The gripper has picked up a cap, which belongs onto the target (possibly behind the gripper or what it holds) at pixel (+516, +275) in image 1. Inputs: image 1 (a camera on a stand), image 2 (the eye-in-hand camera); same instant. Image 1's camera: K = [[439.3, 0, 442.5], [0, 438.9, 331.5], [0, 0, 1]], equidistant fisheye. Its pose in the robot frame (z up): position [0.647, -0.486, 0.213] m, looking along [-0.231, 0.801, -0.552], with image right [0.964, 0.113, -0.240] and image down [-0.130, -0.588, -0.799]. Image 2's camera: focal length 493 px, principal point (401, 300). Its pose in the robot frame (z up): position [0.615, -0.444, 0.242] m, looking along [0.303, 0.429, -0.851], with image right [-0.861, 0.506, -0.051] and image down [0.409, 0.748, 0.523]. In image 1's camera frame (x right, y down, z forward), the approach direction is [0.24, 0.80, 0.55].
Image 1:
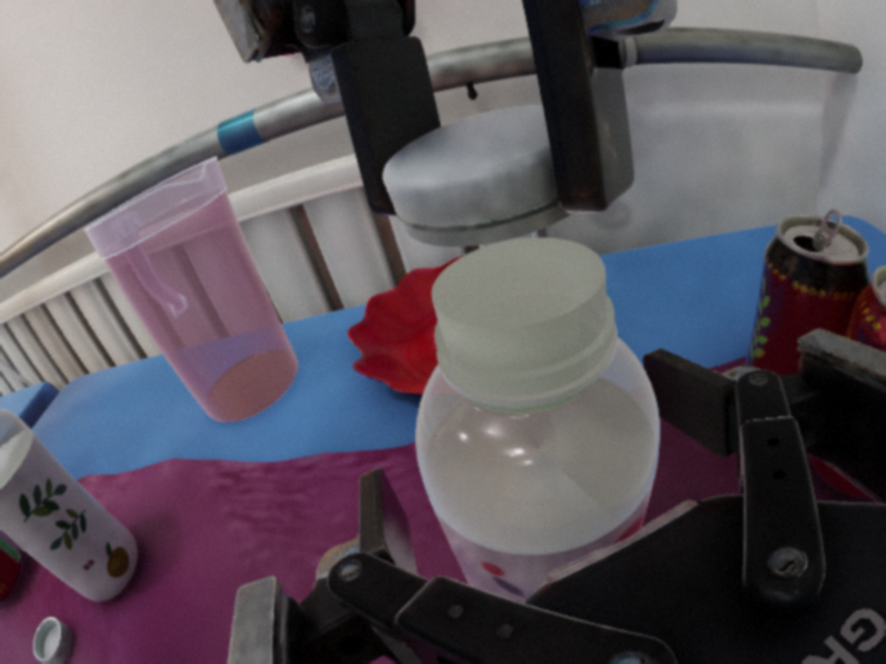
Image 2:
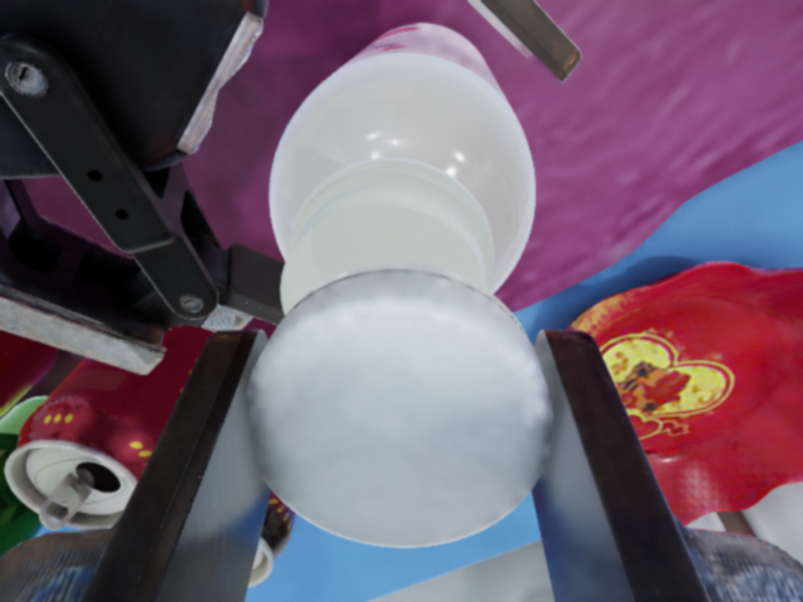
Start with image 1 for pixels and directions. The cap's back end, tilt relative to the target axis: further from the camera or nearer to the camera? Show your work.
If it were straight, the cap would be seen about 73° from end-on
It's seen about 67° from end-on
Its back end leans 73 - 67 = 6° nearer to the camera, so its leading end points further from the camera
Final answer: nearer

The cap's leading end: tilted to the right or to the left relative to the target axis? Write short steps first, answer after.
Leading end at (498, 191)
10 mm back along its center line: (484, 144)
If it were straight, that would be at (487, 142)
The difference has a component of 3.7 px to the left
At about 5.38 px/mm, that's 3.7 / 5.38 = 0.7 mm
Its back end leans asin(0.7 / 10) = 4° that way, so its leading end points to the right
Final answer: right

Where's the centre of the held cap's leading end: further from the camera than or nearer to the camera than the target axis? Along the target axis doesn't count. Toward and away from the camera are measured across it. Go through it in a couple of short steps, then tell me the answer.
Image 1: leading end at (498, 191), target at (516, 275)
Image 2: leading end at (400, 388), target at (383, 303)
Let g be the gap along the axis, d the offset away from image 1's camera, and s the offset to the right in image 1
s ≈ -0.5 mm
In image 1 it looks 16.7 mm out along the axis: 0.88 g + 0.48 d = 16.7
In image 2 it looks 4.4 mm across the axis (right is positive): 0.67 d - 0.74 s = 4.4
Solving: g = 15.7 mm, d = 6.0 mm
Final answer: further
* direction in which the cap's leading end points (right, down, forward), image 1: [0.31, 0.72, 0.62]
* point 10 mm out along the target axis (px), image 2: (378, 338)
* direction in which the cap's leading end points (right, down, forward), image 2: [0.05, -0.41, 0.91]
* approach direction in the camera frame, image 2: [0.05, -0.52, 0.85]
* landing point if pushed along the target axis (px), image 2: (405, 327)
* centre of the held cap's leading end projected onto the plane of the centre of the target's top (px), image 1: (512, 262)

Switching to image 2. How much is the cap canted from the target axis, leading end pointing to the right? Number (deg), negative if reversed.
1

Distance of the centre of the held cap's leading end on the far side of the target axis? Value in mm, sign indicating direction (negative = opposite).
4.2

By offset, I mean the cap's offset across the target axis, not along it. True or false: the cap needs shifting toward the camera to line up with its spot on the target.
True
